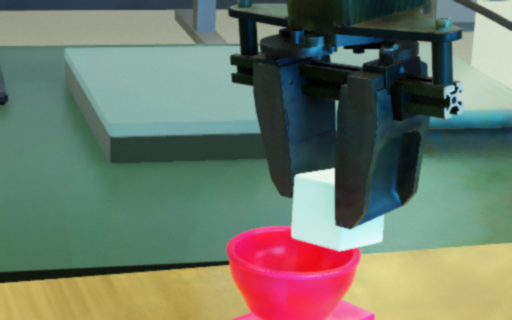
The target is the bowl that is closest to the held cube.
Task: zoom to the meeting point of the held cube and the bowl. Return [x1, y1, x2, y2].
[160, 10, 470, 320]
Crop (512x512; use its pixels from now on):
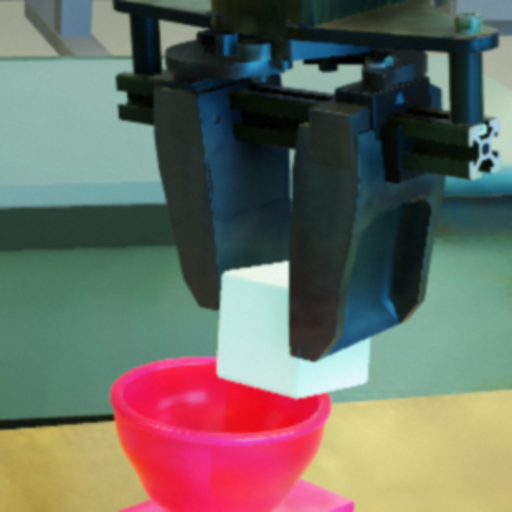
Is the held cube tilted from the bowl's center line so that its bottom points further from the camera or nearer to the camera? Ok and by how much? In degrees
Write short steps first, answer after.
If it were straight, the held cube would be seen about 69° from end-on
It's seen about 76° from end-on
Its top leans 76 - 69 = 7° further from the camera, so its bottom points nearer to the camera
Answer: Nearer, 7 degrees
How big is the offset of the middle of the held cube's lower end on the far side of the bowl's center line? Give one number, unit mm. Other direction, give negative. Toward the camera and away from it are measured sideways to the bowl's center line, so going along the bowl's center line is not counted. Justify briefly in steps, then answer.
Bottom at (291, 381), bowl at (221, 394)
Gap along the axis ≈ 3.4 mm
Pushed straight in, it lands at (290, 395)
Its miss has a component of 3.6 px further from the camera
Scale that way ≈ 1.7 px/mm
Offset = 3.6 / 1.7 = 2.1 mm
Answer: 2.1
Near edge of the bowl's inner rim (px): (217, 432)
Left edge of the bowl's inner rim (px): (121, 388)
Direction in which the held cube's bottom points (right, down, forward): [-0.05, 0.98, 0.18]
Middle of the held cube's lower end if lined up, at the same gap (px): (221, 380)
